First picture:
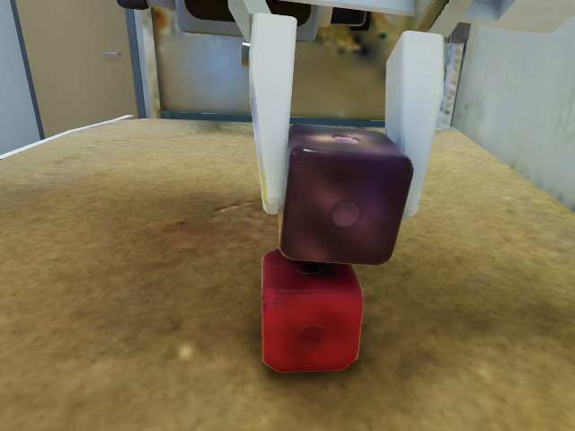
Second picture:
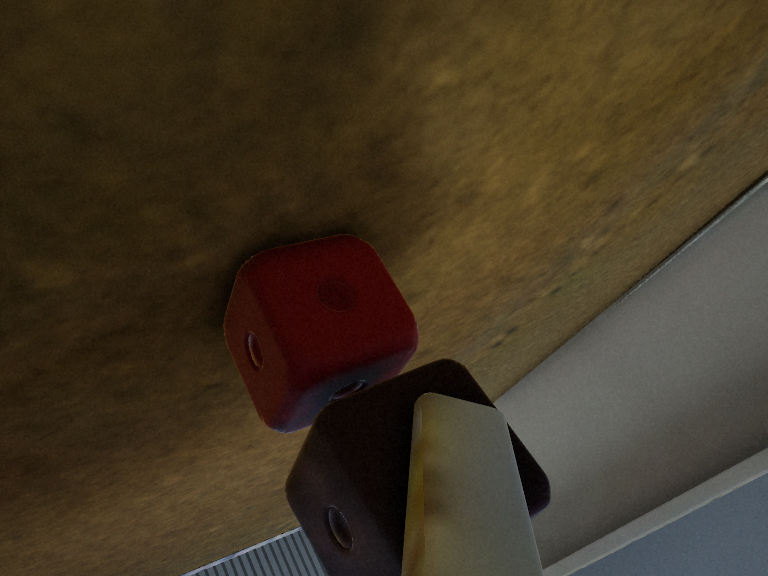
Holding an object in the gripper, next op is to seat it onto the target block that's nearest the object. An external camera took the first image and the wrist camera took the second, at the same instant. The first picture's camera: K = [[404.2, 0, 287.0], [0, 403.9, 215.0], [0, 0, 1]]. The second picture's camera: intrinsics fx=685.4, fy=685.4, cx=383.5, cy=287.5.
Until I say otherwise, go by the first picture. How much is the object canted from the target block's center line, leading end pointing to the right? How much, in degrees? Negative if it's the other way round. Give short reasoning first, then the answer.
Leading end at (328,239)
30 mm back along its center line: (342,156)
If it were straight, that would be at (333,154)
The difference has a component of 8.9 px to the right
At about 3.17 px/mm, that's 8.9 / 3.17 = 2.8 mm
Its rear end leans asin(2.8 / 30) = 5° that way, so its leading end points to the left
So: -5
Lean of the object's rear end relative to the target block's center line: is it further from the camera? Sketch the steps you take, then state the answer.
If it were straight, the object would be seen about 64° from end-on
It's seen about 62° from end-on
Its rear end leans 64 - 62 = 2° nearer to the camera, so its leading end points further from the camera
So: No
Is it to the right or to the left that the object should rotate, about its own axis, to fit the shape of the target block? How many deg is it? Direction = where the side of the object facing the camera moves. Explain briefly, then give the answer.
Across its leading end, its midline runs from (279,235) to (377,242)
Matched to the target block, that would run from (279,235) to (376,242)
So it's rolled about 1° to the left
So: 1° right
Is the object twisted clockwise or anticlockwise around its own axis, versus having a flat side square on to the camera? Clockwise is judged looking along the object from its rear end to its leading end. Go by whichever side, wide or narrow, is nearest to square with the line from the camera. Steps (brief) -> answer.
Across its leading end, its midline runs from (279,235) to (377,242)
Square to the camera, that would run from (280,230) to (378,247)
So it's rolled about 12° anticlockwise
So: Anticlockwise
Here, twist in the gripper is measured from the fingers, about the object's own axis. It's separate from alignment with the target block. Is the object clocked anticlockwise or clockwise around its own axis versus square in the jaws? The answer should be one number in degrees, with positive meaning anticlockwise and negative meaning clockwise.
1
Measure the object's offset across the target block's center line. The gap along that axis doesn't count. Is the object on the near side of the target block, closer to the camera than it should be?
No
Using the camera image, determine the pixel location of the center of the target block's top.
(309,266)
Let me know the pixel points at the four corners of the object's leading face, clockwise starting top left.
(278,213), (366,220), (390,270), (280,262)
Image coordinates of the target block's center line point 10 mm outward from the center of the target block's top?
(310,241)
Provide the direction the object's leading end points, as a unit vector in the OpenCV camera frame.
[-0.11, 0.90, 0.43]
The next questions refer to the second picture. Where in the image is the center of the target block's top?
(348,392)
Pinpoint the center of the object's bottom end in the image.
(364,418)
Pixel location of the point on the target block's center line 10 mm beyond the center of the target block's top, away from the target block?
(368,430)
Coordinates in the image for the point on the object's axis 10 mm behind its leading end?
(389,457)
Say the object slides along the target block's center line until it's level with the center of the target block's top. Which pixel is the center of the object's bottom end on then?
(345,382)
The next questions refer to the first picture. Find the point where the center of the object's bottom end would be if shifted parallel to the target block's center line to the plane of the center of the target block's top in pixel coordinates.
(327,262)
